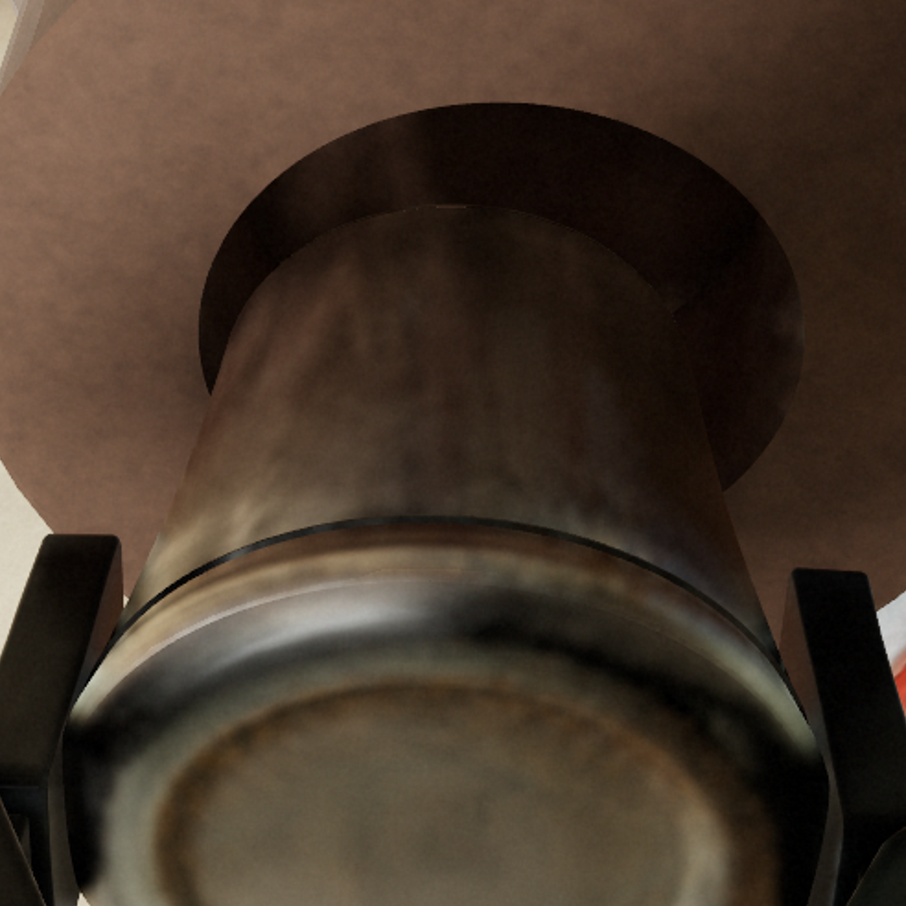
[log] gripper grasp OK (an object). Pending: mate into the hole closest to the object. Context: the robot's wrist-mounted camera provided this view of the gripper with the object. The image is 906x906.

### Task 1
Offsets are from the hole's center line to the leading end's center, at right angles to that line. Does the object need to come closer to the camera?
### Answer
Yes.

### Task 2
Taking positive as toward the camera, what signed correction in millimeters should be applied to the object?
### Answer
+3 mm

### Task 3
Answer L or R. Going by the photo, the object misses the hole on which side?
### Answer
L
